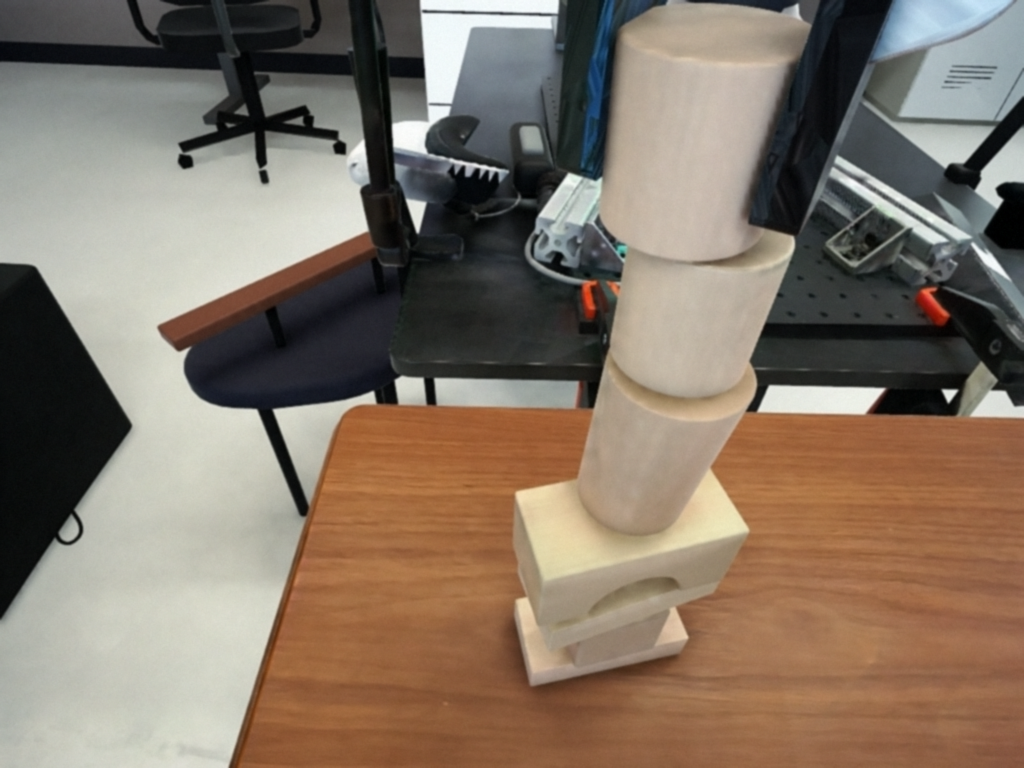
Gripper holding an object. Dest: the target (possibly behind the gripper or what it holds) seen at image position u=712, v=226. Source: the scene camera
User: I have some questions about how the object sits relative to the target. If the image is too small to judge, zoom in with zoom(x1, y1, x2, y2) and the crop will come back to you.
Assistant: zoom(450, 0, 880, 430)
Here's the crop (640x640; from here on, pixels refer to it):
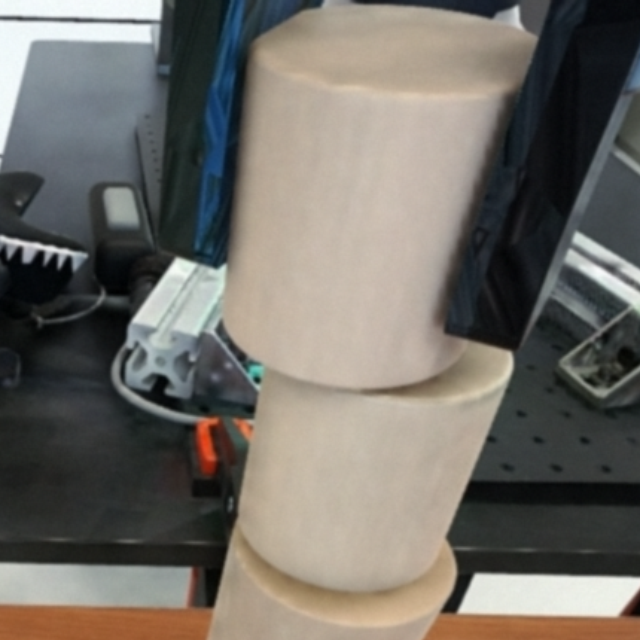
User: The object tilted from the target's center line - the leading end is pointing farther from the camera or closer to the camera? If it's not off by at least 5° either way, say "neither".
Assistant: neither
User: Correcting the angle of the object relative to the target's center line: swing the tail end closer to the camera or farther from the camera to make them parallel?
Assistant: Farther
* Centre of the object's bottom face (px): (341, 323)
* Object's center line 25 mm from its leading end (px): (392, 96)
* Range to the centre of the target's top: 11.4 cm
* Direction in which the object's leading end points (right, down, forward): [0.01, 0.69, 0.72]
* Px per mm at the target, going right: 8.5
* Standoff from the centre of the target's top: 1.5 mm
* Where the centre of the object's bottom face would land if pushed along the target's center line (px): (338, 334)
